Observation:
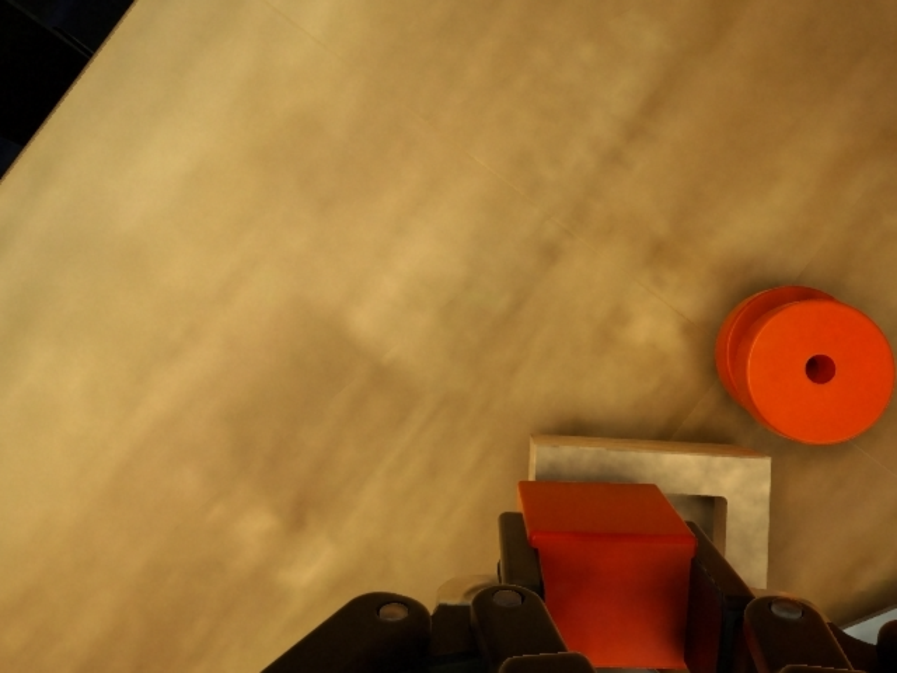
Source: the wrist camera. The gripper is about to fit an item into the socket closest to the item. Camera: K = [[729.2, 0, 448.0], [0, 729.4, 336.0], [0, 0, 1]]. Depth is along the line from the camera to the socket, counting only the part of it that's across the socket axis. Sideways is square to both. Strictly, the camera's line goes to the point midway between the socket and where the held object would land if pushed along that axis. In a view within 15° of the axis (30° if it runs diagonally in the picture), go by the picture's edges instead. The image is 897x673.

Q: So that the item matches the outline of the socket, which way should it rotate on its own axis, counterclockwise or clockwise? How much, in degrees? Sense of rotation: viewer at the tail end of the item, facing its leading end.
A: 1° clockwise
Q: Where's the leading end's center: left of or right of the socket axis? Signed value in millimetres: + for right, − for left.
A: -9.5
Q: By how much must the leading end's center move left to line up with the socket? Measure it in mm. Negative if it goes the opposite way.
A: -9.5
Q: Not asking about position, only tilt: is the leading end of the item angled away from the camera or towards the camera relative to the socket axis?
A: towards
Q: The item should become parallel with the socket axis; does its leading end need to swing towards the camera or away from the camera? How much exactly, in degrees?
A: 9° away
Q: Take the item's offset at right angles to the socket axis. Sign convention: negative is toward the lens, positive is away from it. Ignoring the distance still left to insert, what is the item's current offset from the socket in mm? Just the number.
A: -13.3
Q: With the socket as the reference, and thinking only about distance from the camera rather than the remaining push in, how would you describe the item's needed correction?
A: Further from the camera
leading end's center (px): [584, 537]
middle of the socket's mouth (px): [643, 561]
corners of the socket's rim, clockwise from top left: [566, 487], [727, 496], [722, 638], [561, 626]
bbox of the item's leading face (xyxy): [513, 478, 657, 595]
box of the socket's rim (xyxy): [561, 487, 727, 638]
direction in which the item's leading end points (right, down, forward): [0.03, -0.13, 0.99]
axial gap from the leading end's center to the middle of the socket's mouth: 4.5 mm
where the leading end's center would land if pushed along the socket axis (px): [582, 533]
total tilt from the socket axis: 9°
